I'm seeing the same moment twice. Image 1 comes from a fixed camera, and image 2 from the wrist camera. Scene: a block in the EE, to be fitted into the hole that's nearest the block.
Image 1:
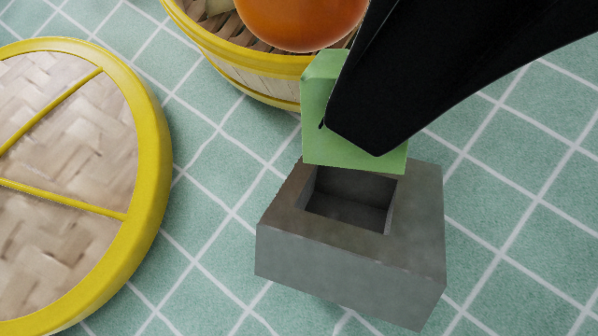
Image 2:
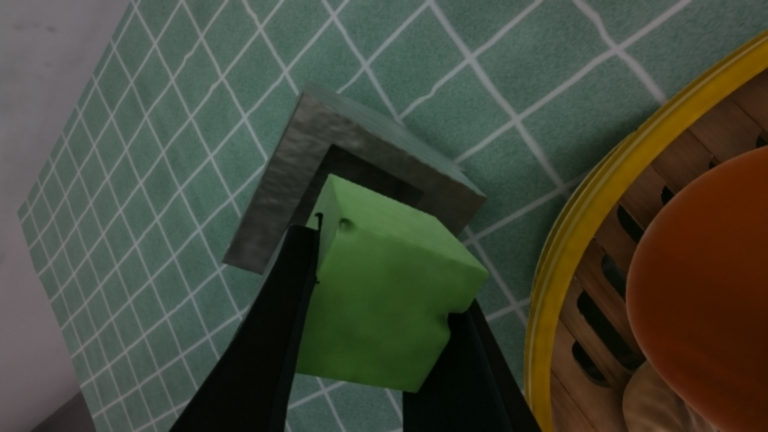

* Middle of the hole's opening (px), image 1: (349, 192)
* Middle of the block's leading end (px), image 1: (357, 145)
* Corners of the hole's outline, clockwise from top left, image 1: (319, 158), (398, 180), (389, 236), (292, 207)
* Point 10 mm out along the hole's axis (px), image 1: (354, 173)
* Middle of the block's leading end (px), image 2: (360, 248)
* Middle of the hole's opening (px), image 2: (354, 213)
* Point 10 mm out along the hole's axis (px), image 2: (358, 228)
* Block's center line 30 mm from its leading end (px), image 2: (386, 316)
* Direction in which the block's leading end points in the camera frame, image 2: [-0.24, -0.37, 0.90]
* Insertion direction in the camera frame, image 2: [-0.18, -0.49, 0.85]
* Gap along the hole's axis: 2.36 cm
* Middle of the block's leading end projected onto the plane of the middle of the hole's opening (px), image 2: (352, 209)
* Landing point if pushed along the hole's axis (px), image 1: (346, 193)
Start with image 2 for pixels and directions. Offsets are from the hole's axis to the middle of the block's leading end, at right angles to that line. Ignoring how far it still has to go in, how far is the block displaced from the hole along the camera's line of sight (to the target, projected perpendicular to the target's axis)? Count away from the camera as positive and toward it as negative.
-1.7 mm
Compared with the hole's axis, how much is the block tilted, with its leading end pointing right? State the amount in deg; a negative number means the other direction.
-4.8
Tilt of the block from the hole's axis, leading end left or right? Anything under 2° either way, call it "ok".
Left
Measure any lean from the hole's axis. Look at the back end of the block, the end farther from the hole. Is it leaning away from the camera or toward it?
Toward it
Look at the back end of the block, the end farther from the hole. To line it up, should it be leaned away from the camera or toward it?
Away
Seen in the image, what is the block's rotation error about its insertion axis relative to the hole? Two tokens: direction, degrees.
anticlockwise 3.6
